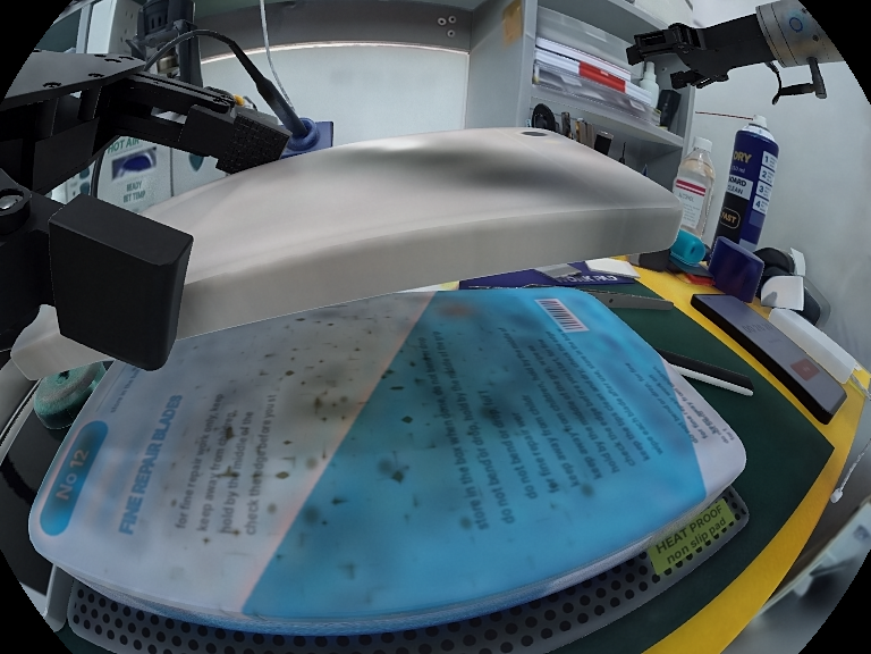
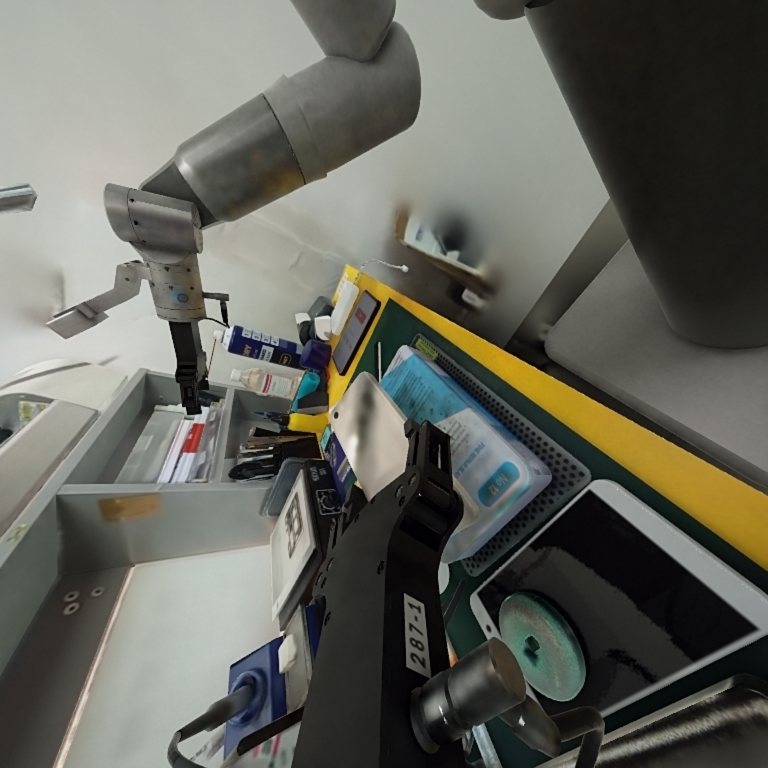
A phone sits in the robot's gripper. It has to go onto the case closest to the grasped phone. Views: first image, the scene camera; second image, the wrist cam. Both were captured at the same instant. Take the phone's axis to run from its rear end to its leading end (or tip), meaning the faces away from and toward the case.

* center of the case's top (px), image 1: (382, 386)
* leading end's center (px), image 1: (292, 224)
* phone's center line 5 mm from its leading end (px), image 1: (286, 204)
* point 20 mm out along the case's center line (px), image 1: (379, 314)
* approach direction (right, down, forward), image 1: [-0.06, 0.85, 0.52]
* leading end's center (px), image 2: (387, 452)
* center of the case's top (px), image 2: (417, 431)
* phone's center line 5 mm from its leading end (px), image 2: (383, 451)
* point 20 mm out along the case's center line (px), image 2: (401, 428)
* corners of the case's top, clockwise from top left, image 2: (402, 341), (539, 478), (440, 571), (363, 410)
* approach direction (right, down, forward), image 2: [0.81, 0.21, 0.55]
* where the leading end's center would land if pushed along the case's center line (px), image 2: (420, 454)
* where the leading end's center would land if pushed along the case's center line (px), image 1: (311, 362)

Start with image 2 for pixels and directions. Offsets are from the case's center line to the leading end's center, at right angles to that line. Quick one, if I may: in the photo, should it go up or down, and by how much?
Up, 20.6 mm

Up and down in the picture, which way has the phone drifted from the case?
Down

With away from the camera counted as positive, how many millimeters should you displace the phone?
6.0 mm

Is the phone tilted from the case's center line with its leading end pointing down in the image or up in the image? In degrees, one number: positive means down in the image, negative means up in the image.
+1

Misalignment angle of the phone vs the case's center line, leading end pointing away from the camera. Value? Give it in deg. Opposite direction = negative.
+14

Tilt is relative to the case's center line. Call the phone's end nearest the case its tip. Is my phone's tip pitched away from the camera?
Yes.

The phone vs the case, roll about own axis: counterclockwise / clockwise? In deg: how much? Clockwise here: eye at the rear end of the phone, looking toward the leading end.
0 deg

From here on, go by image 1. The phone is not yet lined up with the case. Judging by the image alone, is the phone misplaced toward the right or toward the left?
Toward the left

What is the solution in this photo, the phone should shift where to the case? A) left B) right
B
